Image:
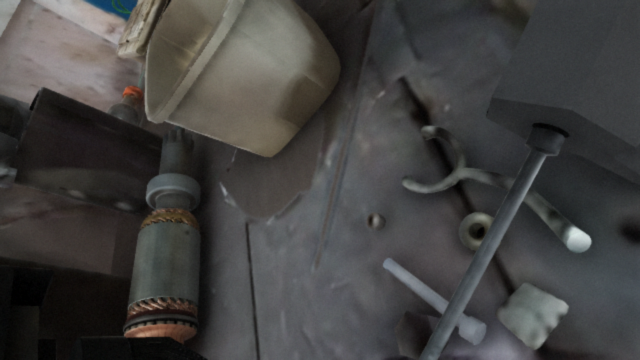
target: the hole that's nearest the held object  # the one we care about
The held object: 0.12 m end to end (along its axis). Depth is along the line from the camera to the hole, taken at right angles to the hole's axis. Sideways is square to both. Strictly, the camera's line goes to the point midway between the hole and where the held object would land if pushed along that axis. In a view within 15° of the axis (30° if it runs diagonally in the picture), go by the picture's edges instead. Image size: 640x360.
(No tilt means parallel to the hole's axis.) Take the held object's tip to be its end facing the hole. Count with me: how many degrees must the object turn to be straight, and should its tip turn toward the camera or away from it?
4.3 degrees, away from the camera.
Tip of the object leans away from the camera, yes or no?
No
